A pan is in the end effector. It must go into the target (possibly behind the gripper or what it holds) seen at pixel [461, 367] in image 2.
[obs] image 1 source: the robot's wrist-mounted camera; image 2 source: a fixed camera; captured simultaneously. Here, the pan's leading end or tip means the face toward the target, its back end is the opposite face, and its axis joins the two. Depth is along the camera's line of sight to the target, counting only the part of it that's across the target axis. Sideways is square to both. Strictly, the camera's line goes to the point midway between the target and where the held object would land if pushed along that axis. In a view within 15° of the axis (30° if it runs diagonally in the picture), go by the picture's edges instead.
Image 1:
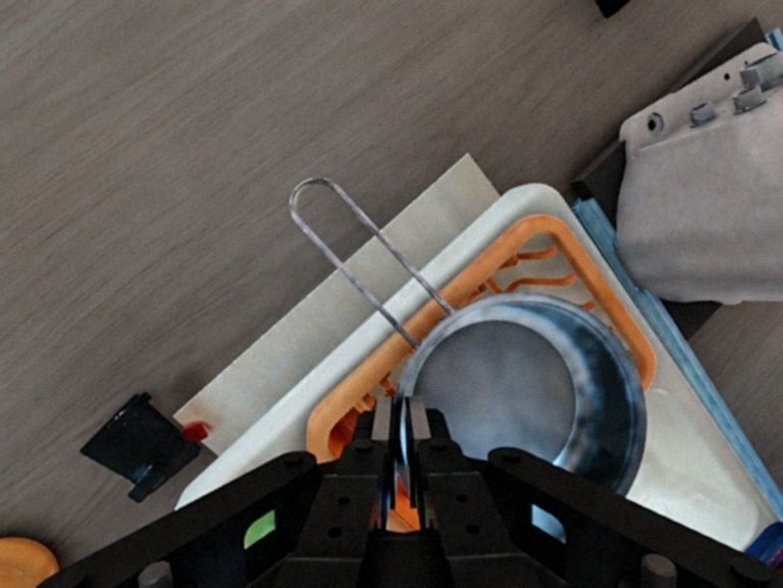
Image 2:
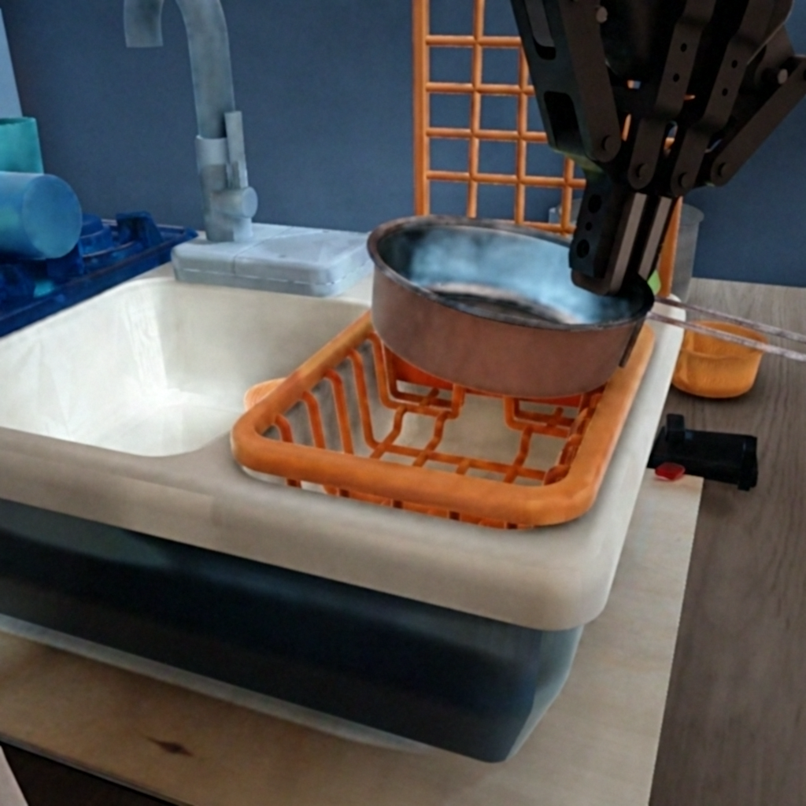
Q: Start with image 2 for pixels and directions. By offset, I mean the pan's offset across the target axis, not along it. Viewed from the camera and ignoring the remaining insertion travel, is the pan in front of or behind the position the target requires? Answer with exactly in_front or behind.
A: behind
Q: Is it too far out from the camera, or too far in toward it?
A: Too far out from the camera, 1.5 mm.
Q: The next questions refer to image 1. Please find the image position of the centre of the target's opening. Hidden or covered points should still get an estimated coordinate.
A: (503,404)
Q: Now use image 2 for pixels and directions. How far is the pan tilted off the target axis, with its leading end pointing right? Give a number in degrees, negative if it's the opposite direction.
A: -10.5
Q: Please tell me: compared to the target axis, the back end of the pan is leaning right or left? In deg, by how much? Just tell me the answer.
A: Right, 10.5°
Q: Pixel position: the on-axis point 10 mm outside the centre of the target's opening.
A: (462,341)
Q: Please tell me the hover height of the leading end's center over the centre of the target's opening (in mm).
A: 9.7 mm
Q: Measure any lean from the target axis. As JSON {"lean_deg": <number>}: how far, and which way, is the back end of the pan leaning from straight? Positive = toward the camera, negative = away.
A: {"lean_deg": 2.3}
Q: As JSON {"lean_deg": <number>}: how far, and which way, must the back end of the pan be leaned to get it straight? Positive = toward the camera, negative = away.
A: {"lean_deg": -2.3}
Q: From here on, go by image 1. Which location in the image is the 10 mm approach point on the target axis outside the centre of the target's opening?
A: (515,412)
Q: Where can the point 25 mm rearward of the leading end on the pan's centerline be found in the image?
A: (518,421)
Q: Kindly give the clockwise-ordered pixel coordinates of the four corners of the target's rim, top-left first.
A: (314,442), (548,219), (657,372), (461,579)
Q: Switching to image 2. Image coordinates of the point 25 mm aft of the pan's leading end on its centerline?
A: (507,276)
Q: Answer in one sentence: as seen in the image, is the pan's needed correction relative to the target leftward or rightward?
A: Its needed correction is leftward.
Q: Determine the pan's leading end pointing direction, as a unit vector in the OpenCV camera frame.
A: [-0.16, 0.86, 0.48]
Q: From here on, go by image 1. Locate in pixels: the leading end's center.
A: (495,404)
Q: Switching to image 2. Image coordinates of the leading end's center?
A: (491,341)
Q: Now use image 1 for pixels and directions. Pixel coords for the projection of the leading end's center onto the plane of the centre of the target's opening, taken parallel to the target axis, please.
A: (485,397)
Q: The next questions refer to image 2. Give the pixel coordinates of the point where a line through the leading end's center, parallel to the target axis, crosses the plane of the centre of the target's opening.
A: (491,366)
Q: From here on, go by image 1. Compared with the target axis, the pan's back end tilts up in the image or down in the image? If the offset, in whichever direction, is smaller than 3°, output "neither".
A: neither
